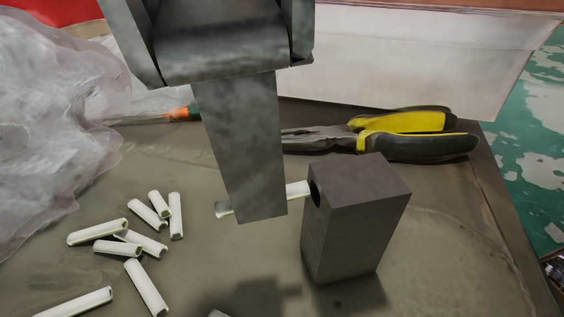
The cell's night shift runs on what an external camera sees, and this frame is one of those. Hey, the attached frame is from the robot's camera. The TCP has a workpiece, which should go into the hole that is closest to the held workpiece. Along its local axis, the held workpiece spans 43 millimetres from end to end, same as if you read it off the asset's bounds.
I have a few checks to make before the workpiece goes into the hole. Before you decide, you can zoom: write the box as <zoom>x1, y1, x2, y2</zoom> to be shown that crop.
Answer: <zoom>260, 120, 360, 220</zoom>
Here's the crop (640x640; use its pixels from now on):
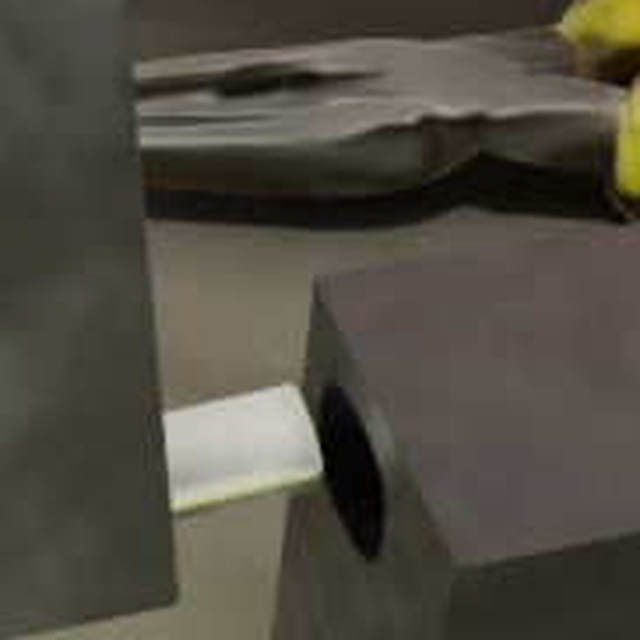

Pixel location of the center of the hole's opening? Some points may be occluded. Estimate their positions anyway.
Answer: (350, 471)

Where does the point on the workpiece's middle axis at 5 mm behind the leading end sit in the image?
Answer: (241, 450)

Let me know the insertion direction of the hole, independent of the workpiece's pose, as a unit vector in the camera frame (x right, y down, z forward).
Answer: [0.97, -0.15, 0.21]

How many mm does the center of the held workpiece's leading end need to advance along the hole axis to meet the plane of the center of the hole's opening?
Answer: 3 mm

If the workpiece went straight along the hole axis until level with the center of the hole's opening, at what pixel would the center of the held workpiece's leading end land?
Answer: (354, 425)

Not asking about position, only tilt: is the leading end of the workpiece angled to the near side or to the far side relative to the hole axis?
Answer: Near side

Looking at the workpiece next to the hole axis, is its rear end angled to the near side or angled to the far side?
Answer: Far side

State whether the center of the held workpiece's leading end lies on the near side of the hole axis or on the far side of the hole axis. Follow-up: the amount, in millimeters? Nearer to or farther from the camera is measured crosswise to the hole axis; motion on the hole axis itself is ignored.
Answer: Near side, 3 mm

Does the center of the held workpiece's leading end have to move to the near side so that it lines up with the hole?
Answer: No
